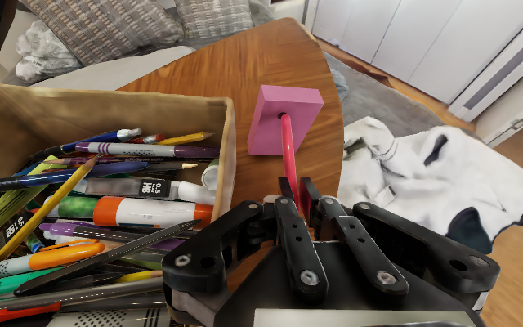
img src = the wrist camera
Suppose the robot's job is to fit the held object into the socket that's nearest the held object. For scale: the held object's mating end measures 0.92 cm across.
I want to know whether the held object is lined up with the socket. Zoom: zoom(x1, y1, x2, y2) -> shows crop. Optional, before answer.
zoom(230, 80, 330, 180)
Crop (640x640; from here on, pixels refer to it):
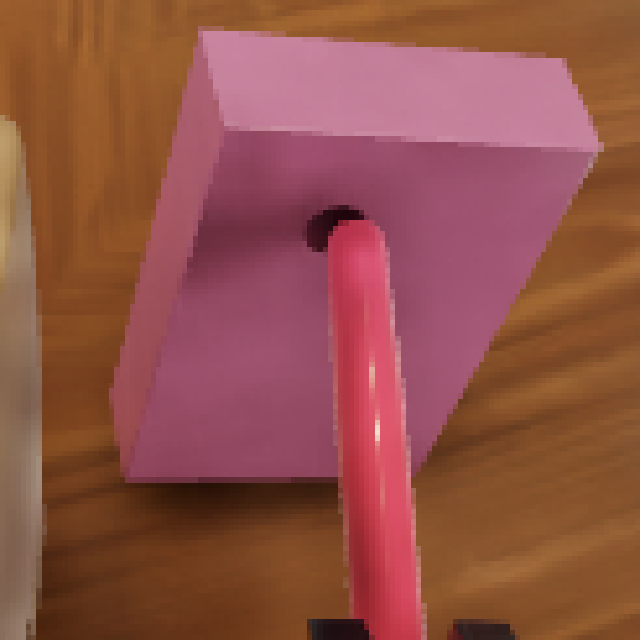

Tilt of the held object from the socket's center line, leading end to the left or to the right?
right

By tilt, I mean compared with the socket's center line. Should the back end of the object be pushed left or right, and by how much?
Right, 9°

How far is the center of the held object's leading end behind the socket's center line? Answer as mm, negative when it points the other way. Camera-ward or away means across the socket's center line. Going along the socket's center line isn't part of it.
-6.0

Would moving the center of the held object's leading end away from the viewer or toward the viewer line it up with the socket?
away
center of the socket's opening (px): x=335, y=230
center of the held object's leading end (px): x=355, y=232
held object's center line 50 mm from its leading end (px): x=377, y=509
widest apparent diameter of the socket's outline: 65 px
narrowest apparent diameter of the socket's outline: 44 px
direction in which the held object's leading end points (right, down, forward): [0.00, -0.85, 0.52]
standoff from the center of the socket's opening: 7.2 mm
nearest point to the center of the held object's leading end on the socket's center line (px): x=345, y=263
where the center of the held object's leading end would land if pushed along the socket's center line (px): x=345, y=199
